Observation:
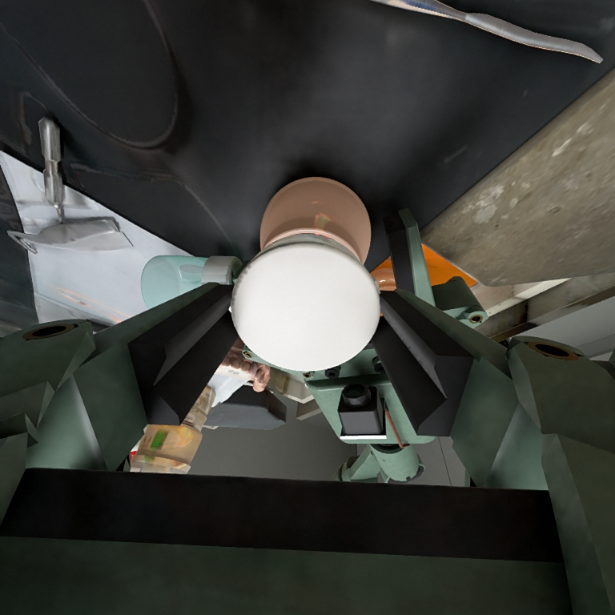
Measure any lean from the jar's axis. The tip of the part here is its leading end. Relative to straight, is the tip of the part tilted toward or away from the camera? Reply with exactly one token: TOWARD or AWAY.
AWAY
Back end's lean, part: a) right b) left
a
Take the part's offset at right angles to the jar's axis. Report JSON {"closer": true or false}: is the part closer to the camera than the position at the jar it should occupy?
{"closer": false}
